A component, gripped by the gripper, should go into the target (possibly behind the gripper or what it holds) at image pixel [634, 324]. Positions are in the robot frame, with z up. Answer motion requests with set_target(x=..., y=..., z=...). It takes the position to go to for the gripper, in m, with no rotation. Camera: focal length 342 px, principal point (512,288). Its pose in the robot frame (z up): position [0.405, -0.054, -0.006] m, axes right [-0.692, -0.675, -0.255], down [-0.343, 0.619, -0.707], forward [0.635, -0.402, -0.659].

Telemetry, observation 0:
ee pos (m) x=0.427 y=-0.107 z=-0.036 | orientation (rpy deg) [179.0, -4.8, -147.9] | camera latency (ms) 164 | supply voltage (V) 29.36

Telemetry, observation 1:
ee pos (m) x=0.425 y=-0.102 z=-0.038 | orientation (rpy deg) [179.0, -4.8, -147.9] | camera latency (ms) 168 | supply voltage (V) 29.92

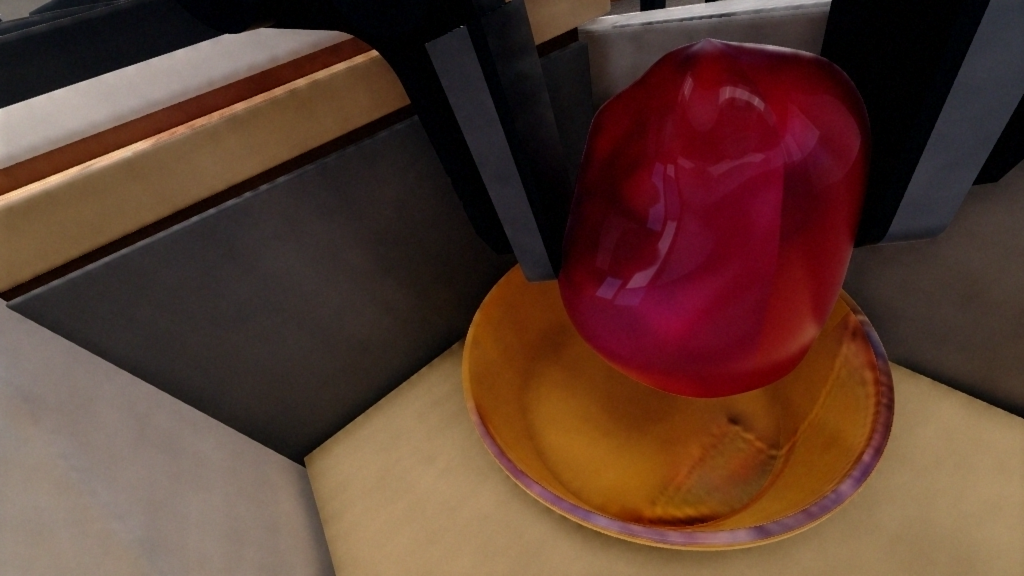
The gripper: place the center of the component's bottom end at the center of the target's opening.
set_target(x=0.433, y=-0.100, z=-0.048)
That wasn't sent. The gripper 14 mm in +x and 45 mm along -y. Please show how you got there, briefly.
Now at x=0.425 y=-0.102 z=-0.038
Move by x=0.014 y=-0.045 z=0.000
x: 0.425 + 0.014 = 0.439
y: -0.102 - 0.045 = -0.147
z: -0.038 + 0.000 = -0.038
Answer: set_target(x=0.439, y=-0.147, z=-0.038)
